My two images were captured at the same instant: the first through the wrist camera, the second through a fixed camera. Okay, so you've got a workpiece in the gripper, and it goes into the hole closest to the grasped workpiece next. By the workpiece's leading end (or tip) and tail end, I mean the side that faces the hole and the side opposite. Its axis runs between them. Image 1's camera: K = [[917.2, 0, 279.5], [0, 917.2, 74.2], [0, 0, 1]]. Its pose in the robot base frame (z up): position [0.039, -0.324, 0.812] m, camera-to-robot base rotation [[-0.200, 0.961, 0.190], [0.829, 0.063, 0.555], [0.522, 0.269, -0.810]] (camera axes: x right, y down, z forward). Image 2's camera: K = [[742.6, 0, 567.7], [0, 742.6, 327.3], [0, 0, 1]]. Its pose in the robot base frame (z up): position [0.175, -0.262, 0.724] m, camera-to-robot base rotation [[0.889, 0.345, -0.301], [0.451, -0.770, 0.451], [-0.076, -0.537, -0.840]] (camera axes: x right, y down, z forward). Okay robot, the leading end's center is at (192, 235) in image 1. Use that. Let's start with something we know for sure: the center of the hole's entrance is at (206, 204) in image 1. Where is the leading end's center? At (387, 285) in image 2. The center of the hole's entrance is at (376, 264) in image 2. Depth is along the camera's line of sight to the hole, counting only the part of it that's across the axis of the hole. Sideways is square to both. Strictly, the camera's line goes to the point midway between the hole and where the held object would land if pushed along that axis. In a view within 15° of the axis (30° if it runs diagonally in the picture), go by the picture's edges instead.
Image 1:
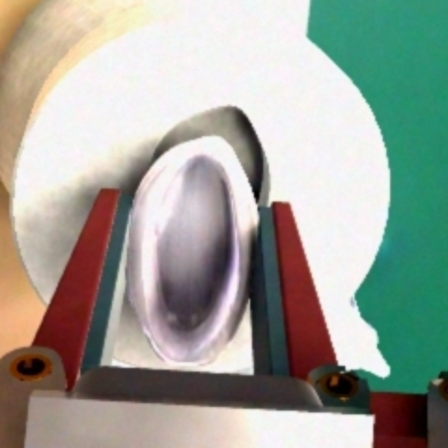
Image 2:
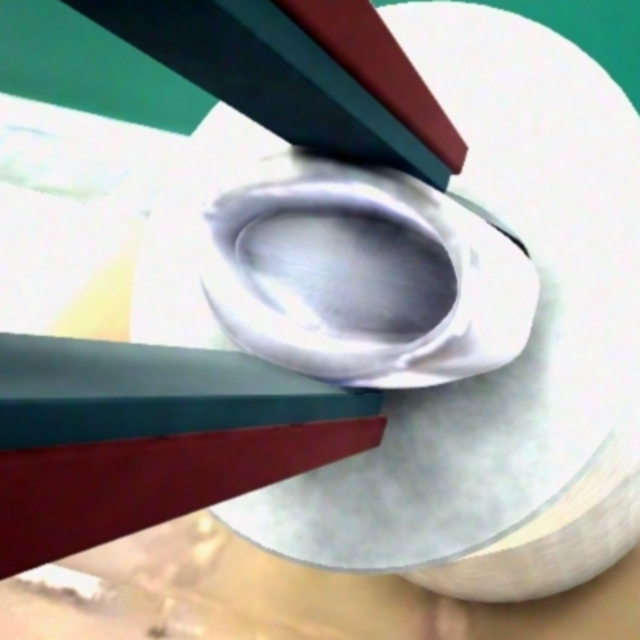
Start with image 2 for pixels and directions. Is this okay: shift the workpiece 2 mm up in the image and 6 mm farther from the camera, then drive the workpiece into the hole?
Not yet. Tilt the workpiece's tail end 7° up in the image and 5° closer to the camera, pivoting on its leading end. Then make that move, and guide it straight in.
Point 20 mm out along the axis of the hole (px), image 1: (215, 238)
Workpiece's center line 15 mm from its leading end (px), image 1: (191, 255)
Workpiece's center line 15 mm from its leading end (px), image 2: (315, 262)
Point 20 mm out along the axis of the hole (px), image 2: (298, 218)
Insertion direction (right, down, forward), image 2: [0.24, 0.21, 0.95]
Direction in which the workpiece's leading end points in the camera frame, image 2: [0.37, 0.14, 0.92]
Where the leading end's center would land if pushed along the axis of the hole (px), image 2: (402, 293)
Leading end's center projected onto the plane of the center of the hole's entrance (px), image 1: (191, 227)
